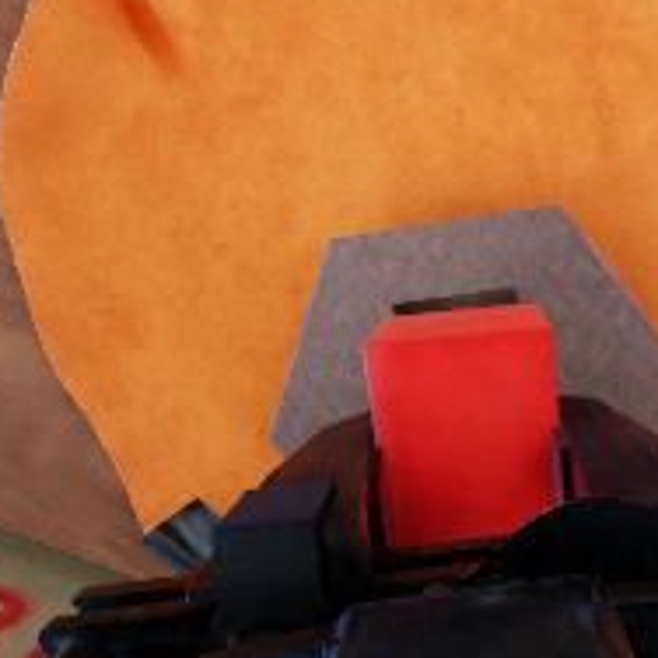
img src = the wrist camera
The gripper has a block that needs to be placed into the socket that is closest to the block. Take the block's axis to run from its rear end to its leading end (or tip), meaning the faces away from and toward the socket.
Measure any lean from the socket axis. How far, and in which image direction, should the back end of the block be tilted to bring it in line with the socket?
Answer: 11° to the left

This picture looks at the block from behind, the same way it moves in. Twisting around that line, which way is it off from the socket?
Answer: Clockwise.

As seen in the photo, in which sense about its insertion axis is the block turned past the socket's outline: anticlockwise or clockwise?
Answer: clockwise

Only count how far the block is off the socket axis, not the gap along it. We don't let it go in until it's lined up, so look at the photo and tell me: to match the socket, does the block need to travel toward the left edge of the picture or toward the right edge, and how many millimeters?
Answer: Toward the left edge, 5.8 mm
